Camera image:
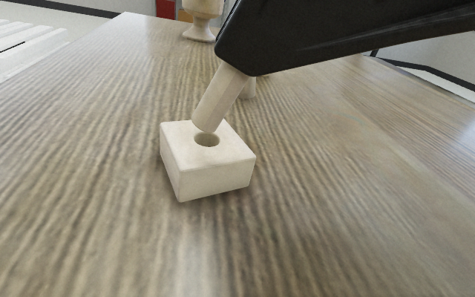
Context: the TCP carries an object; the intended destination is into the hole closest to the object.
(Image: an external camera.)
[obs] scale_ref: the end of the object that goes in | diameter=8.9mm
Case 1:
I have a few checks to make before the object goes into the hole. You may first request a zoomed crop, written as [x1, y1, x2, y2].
[130, 40, 300, 210]
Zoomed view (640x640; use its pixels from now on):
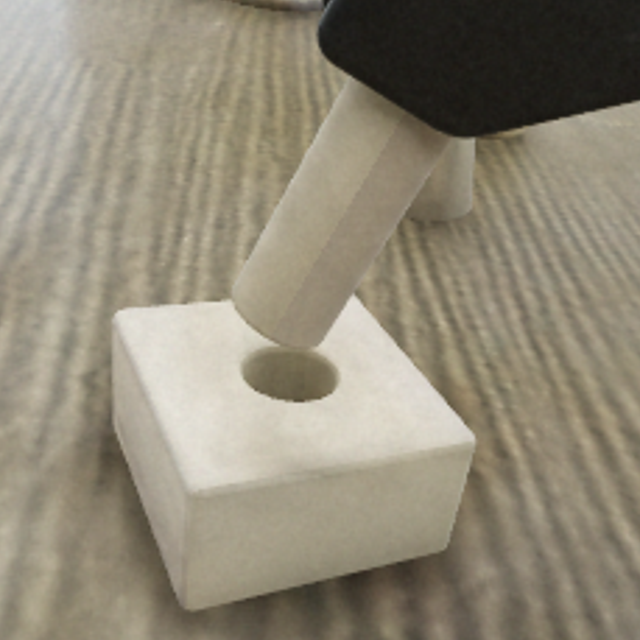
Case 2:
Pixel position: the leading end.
[275, 318]
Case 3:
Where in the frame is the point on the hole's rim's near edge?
[288, 398]
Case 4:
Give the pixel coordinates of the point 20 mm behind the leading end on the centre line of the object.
[398, 117]
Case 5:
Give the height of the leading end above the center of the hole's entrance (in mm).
11 mm
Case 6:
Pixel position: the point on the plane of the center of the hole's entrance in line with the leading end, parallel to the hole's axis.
[264, 421]
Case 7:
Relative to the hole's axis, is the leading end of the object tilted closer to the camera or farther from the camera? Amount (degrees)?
0°
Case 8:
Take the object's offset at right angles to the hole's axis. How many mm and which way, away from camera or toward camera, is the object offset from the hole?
9 mm toward the camera.
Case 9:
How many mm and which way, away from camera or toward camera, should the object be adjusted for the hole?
9 mm away from the camera.
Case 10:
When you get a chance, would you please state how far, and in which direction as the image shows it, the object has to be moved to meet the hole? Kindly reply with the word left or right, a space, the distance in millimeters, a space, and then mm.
right 2 mm
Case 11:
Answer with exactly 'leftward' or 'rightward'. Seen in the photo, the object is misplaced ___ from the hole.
leftward
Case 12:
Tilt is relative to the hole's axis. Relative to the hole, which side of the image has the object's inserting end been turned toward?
Left
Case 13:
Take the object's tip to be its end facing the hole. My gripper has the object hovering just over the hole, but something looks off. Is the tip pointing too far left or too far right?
Too far left.
